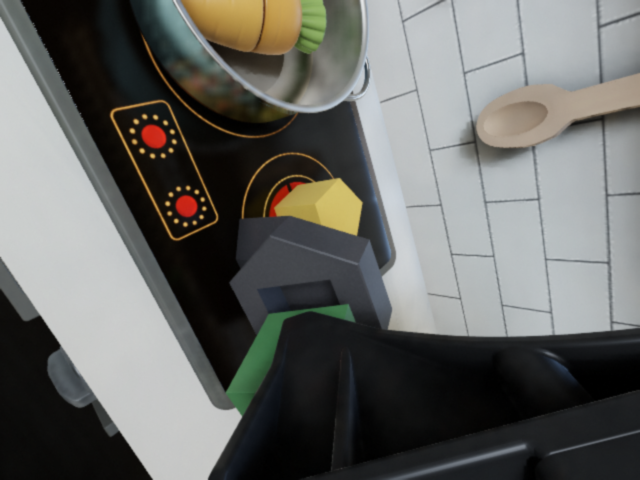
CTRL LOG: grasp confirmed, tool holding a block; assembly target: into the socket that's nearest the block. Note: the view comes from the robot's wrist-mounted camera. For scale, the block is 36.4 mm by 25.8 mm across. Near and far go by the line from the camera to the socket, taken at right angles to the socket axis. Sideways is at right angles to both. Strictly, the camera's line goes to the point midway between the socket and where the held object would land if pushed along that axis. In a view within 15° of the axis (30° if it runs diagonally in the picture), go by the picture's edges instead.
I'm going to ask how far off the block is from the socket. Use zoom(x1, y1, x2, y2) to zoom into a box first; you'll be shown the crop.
zoom(220, 210, 490, 480)
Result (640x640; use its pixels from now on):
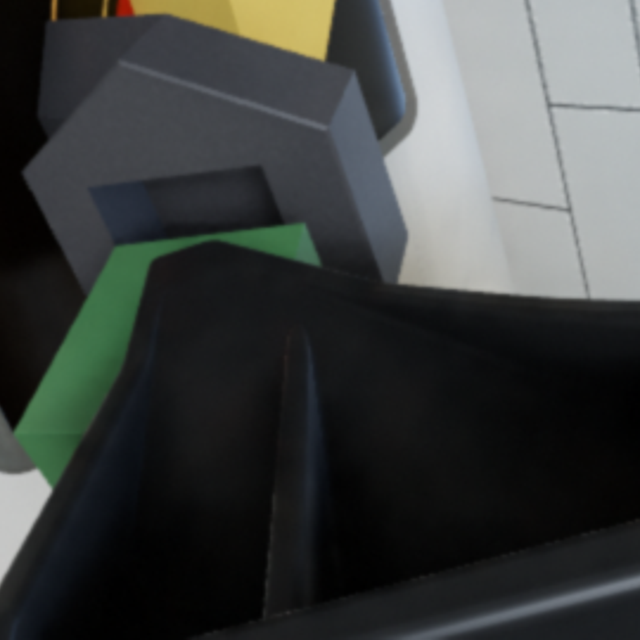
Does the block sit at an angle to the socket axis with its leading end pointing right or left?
Left
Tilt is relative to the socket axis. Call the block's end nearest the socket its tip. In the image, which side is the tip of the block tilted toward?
Left
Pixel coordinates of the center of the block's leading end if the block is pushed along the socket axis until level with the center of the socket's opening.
[255, 240]
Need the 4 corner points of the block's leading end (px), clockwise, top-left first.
[115, 245], [304, 222], [350, 335], [170, 346]
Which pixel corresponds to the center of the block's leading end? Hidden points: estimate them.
[231, 290]
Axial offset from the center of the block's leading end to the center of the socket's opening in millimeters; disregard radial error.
14.0 mm
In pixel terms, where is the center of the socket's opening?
[196, 237]
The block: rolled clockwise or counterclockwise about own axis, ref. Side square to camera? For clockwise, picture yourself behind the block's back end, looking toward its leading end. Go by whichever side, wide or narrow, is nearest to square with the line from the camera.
Counterclockwise
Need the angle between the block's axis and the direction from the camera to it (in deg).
48
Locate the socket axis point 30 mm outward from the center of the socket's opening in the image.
[129, 349]
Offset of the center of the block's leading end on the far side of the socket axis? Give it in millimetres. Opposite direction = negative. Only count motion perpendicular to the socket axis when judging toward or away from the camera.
-7.2
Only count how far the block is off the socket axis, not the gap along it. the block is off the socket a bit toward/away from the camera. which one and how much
toward, 7.2 mm
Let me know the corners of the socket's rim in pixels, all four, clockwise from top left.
[86, 187], [261, 164], [310, 289], [141, 298]
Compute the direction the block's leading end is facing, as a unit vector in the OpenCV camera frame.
[0.25, -0.50, 0.83]
